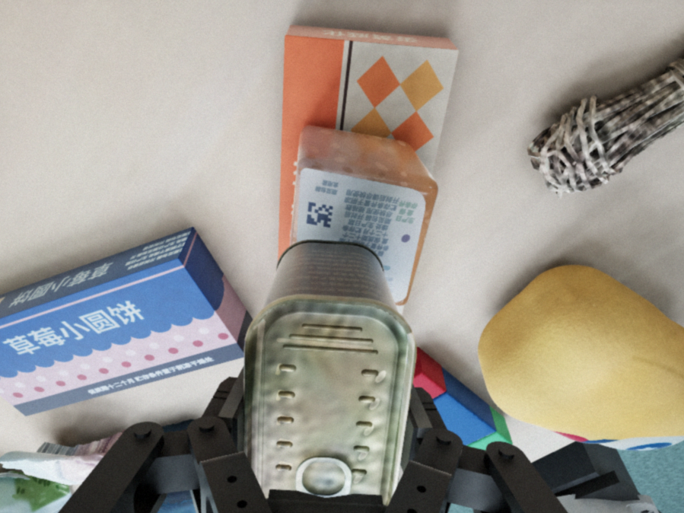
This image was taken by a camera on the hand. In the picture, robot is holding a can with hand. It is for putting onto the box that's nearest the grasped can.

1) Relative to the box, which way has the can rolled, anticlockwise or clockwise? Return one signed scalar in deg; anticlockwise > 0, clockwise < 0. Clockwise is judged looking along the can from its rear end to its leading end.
1
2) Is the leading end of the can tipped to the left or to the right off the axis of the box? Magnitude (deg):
1° left
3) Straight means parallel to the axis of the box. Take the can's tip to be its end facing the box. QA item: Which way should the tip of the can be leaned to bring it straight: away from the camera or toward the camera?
The tip should be leaned 17° toward the camera.
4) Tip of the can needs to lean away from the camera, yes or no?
No
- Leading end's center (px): [325, 332]
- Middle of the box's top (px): [347, 242]
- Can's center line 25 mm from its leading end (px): [325, 356]
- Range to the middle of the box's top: 31.5 cm
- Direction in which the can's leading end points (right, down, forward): [0.01, -0.36, 0.93]
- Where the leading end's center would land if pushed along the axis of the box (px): [329, 242]
